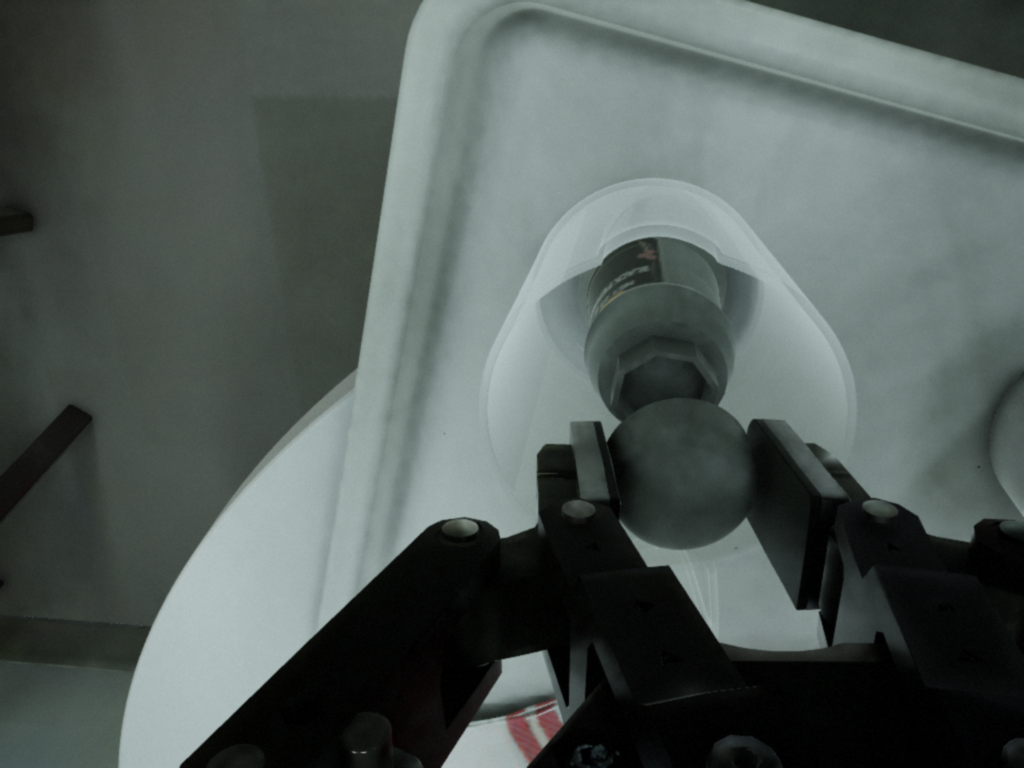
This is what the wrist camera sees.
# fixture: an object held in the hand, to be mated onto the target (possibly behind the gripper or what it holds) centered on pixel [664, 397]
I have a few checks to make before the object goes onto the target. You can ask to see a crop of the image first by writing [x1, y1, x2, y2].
[600, 310, 880, 590]
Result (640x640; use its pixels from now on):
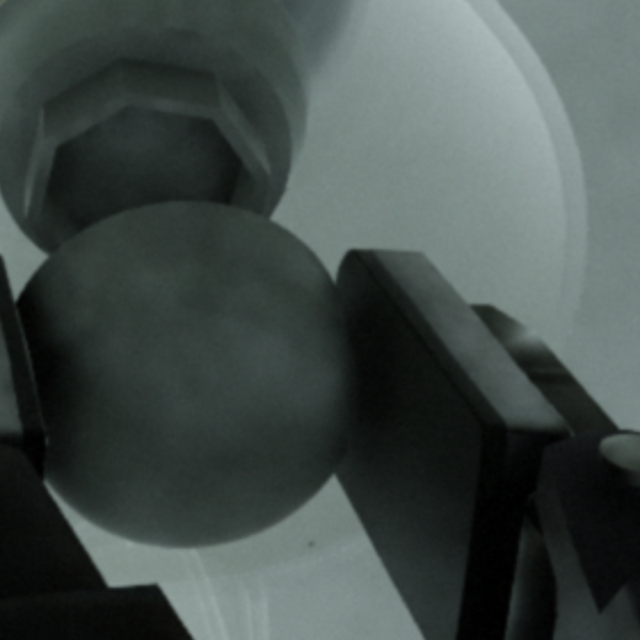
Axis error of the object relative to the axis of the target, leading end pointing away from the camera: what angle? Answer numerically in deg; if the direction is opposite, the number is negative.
2.5
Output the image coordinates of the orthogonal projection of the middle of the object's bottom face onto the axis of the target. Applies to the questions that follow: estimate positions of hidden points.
(163, 339)
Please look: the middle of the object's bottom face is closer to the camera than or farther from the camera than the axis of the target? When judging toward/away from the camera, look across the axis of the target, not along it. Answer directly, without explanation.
Farther
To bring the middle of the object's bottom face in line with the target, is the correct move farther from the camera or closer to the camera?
Closer
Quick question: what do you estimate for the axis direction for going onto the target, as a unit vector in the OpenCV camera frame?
[0.11, -0.48, 0.87]
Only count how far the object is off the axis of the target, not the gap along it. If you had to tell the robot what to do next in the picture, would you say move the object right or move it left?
I'd say move it left.
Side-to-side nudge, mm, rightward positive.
-1 mm
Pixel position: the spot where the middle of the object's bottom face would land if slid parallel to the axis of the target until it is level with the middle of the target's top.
(155, 215)
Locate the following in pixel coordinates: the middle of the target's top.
(146, 200)
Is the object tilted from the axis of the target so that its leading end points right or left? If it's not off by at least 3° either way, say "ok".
Left
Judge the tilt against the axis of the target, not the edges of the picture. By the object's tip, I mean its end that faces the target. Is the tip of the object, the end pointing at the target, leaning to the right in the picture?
No
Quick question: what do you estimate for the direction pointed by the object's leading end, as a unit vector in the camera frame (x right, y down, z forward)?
[0.01, -0.42, 0.91]
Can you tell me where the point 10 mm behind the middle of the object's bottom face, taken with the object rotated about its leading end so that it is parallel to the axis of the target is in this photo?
(182, 420)
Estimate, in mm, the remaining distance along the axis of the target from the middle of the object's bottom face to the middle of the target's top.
25 mm
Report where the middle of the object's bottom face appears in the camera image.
(173, 355)
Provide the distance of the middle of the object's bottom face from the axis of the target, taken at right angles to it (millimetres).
2 mm
